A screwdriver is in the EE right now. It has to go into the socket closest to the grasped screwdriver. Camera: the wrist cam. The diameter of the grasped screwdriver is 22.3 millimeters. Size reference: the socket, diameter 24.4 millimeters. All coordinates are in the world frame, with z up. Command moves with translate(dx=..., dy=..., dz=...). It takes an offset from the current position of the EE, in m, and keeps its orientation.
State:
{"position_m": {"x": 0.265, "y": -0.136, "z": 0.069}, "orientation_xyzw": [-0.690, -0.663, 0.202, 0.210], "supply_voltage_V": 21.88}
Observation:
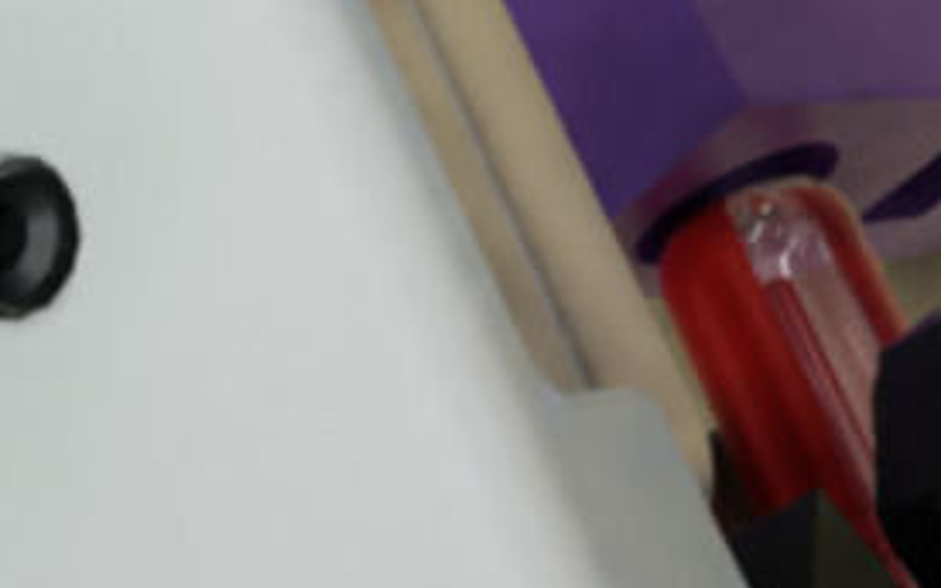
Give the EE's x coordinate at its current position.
0.265 m
